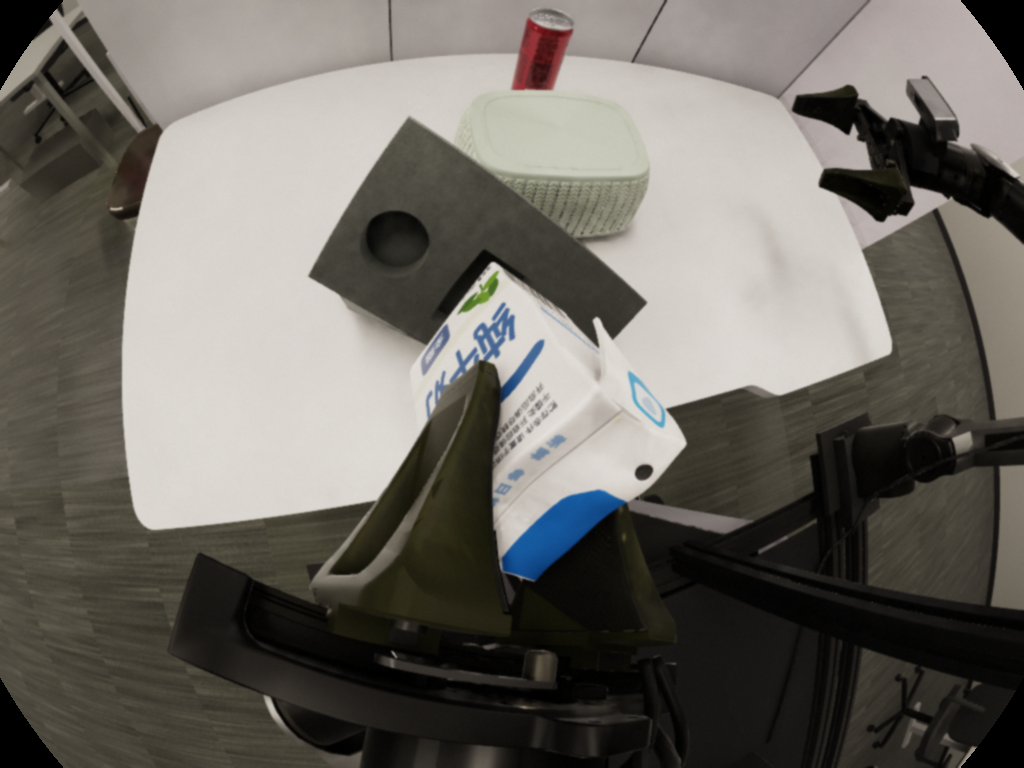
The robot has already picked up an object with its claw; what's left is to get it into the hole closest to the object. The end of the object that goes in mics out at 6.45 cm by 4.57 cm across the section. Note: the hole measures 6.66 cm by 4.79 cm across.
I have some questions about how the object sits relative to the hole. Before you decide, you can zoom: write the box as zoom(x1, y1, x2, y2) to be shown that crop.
zoom(290, 150, 830, 690)
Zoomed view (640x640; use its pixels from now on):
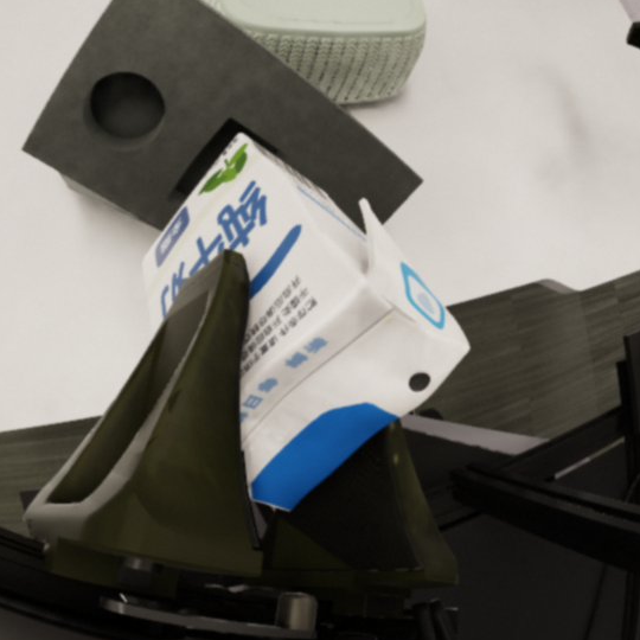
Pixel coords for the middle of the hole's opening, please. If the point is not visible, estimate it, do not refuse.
(227,178)
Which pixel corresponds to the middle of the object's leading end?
(231,222)
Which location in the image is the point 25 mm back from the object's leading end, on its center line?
(243,250)
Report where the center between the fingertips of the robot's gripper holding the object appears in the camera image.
(290,311)
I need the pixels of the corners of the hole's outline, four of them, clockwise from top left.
(228,114), (290,158), (226,236), (164,199)
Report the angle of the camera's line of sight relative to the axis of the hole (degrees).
23 degrees
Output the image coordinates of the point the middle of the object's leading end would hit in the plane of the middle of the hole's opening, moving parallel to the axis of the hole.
(215,140)
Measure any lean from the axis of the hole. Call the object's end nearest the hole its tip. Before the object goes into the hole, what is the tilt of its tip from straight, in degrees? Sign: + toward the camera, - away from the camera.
-3°
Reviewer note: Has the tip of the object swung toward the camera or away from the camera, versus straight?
The tip has swung 3° away from the camera.
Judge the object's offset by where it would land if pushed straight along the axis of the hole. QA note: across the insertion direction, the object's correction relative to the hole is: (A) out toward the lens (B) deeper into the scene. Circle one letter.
B
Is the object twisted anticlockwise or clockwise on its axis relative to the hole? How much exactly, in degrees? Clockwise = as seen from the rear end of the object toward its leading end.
clockwise, 1 degree
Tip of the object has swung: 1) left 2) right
1
